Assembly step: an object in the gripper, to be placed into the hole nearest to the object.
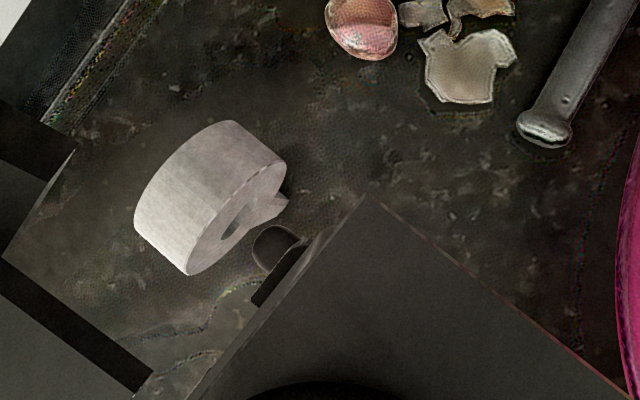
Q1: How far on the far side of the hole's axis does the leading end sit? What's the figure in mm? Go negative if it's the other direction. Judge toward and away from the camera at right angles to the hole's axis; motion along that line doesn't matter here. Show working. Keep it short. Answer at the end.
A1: Leading end at (259, 235), hole at (239, 219)
Gap along the axis ≈ 9.7 mm
Pushed straight in, it lands at (242, 220)
Its miss has a component of 2.6 px further from the camera
Scale that way ≈ 0.57 px/mm
Offset = 2.6 / 0.57 = 4.6 mm
Answer: 4.6

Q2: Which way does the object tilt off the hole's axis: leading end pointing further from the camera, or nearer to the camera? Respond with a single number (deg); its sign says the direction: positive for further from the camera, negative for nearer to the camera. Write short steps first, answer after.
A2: If it were straight, the object would be seen about 80° from end-on
It's seen about 79° from end-on
Its tail end leans 80 - 79 = 1° nearer to the camera, so its leading end points further from the camera
Answer: 1

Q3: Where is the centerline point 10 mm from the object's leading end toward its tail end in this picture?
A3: (278, 251)

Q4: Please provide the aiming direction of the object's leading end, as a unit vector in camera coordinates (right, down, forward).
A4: [-0.76, -0.63, 0.14]

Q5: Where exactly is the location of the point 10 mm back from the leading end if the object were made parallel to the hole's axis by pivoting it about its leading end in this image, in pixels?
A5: (278, 251)
